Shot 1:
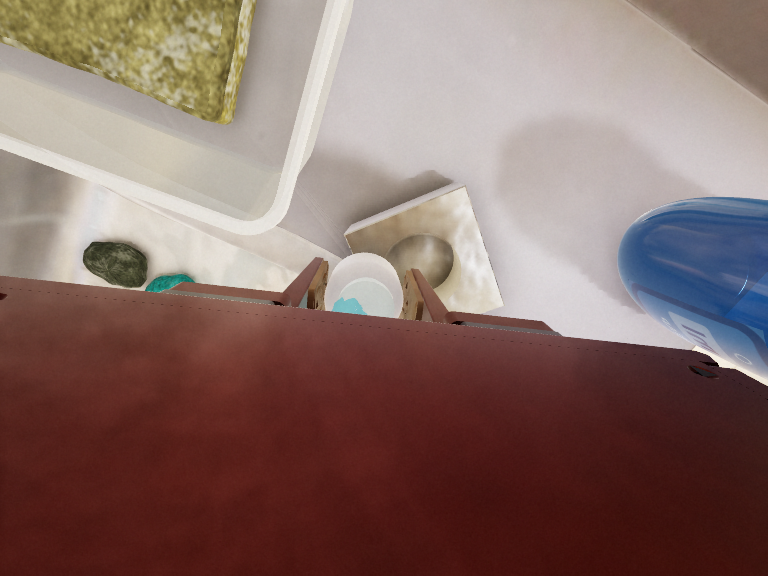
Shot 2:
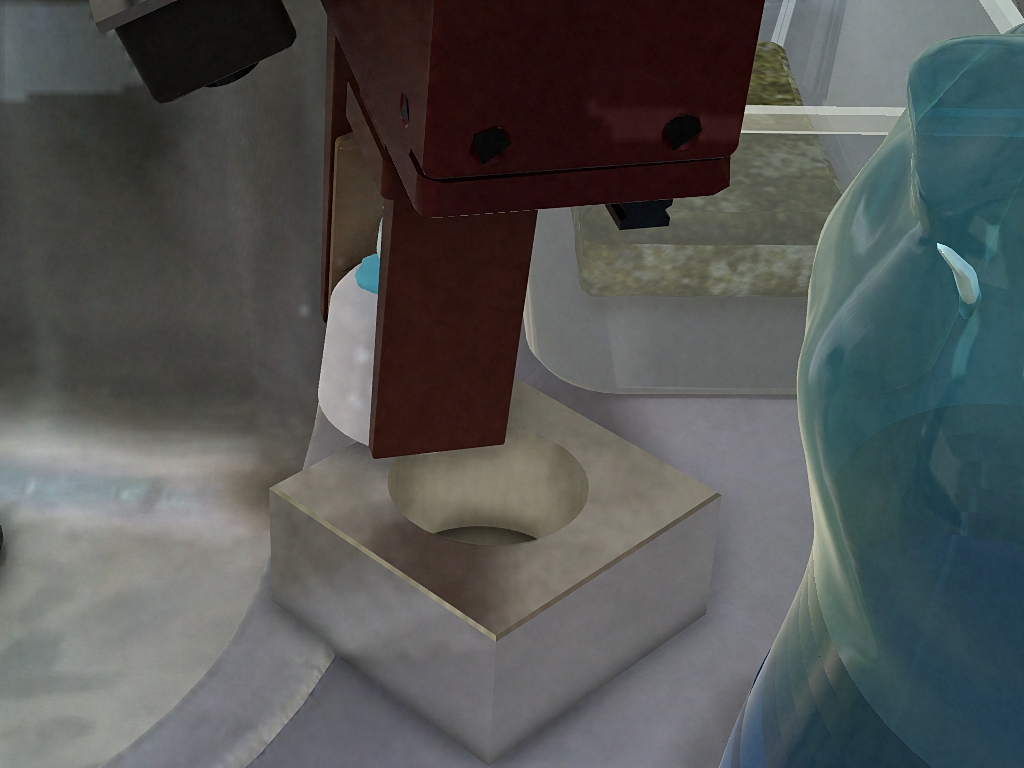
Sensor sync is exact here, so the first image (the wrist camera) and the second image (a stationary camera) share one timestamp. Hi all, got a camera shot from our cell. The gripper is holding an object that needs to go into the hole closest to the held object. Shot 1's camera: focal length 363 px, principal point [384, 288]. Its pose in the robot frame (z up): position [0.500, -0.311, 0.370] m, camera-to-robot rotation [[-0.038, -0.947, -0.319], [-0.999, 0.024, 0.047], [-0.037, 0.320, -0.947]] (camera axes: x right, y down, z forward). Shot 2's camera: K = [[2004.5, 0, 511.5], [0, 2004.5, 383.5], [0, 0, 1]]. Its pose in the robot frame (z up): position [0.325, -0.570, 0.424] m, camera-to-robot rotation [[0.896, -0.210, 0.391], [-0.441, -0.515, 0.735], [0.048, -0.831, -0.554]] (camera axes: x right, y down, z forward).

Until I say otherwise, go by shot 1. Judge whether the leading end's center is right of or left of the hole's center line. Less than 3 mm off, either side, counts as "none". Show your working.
Leading end at [364, 287], hole at [421, 272]
Gap along the axis ≈ 2.9 mm
Pushed straight in, it lands at [365, 285]
Its miss has a component of 55.4 px left
Scale that way ≈ 2.25 px/mm
Offset = 55.4 / 2.25 = 24.6 mm
Answer: Left

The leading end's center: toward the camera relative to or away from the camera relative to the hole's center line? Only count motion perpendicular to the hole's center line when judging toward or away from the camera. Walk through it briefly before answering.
Shot 1: leading end at [364, 287], hole at [421, 272]
Shot 2: leading end at [403, 400], hole at [488, 482]
Let g be the gap along the axis, d the offset away from shot 1's camera, and s the offset to the right in shot 1
s ≈ -24.6 mm
In shot 1 it looks 1.2 mm out along the axis: 0.29 g + 0.92 d + 0.26 s = 1.2
In shot 2 it looks 14.1 mm out along the axis: 0.8 g - 0.23 d - 0.55 s = 14.1
Solving: g = 2.8 mm, d = 7.4 mm
Answer: Away

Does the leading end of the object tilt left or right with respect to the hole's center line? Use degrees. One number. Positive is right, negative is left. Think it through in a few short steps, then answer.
Leading end at [364, 287]
30 mm back along its center line: [363, 307]
If it were straight, that would be at [357, 313]
The difference has a component of 6.3 px right
At about 2.76 px/mm, that's 6.3 / 2.76 = 2.3 mm
Its back end leans asin(2.3 / 30) = 4° that way, so its leading end points left
Answer: -4

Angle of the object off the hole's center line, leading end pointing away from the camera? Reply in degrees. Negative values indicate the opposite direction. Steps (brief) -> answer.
If it were straight, the object would be seen about 19° from end-on
It's seen about 14° from end-on
Its back end leans 19 - 14 = 5° toward the camera, so its leading end points away from the camera
Answer: 5

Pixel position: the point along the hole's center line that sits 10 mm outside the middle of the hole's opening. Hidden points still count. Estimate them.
[422, 279]

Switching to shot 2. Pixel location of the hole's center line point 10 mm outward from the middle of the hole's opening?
[490, 435]

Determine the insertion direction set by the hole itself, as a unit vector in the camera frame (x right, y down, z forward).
[-0.05, 0.83, 0.55]

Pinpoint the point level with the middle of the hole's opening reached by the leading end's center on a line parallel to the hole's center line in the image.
[402, 413]
